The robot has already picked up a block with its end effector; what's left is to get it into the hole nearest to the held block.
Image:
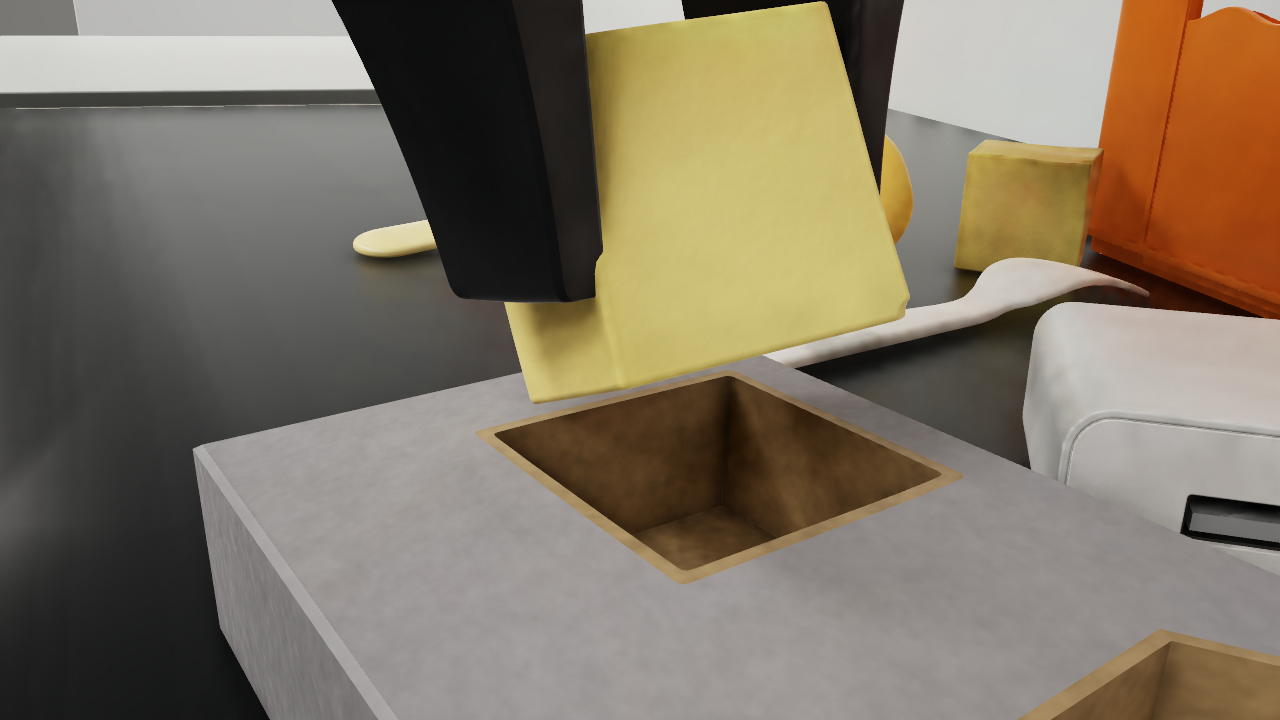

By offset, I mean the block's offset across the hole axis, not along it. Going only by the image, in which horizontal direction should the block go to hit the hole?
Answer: Rightward

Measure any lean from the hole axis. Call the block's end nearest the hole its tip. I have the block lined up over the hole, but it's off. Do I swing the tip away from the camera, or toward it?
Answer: Away from the camera.

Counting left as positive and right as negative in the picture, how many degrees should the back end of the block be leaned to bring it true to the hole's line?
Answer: -16°

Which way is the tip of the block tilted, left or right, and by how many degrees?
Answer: Right, 16 degrees

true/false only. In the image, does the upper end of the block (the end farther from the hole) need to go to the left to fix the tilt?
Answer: false
